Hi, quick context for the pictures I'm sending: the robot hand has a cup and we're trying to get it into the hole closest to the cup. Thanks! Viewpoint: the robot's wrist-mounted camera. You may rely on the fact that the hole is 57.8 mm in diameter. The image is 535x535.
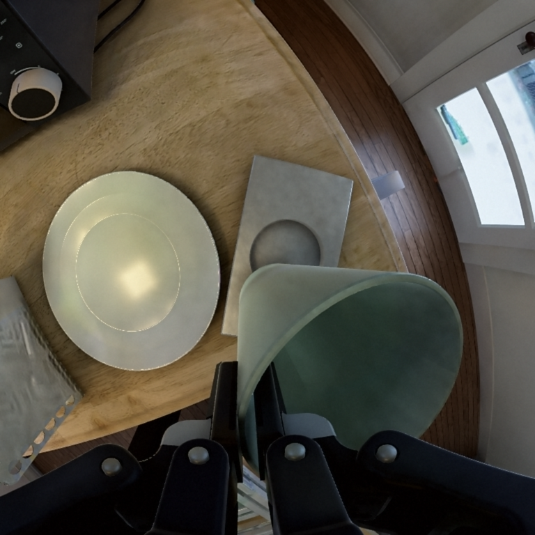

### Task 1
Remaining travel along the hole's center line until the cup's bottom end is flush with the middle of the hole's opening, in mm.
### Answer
Hard to tell when looking along the axis: roughly 0 to 18 mm. A side view would settle it.
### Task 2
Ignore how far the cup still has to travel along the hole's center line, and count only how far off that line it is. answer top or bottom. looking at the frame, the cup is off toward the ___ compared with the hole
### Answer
bottom
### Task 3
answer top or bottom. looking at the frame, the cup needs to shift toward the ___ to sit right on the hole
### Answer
top
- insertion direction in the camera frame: [-0.12, -0.13, 0.98]
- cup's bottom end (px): (275, 299)
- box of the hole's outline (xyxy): [249, 218, 324, 295]
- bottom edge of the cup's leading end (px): (275, 333)
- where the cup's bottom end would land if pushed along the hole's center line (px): (274, 297)
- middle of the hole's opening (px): (288, 257)
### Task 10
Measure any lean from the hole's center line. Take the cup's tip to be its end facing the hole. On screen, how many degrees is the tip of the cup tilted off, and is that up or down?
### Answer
2°, up
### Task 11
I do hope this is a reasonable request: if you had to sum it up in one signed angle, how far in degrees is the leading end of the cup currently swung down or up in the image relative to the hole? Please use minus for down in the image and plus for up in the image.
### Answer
+2°
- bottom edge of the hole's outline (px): (287, 295)
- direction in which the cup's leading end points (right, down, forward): [-0.22, -0.16, 0.96]
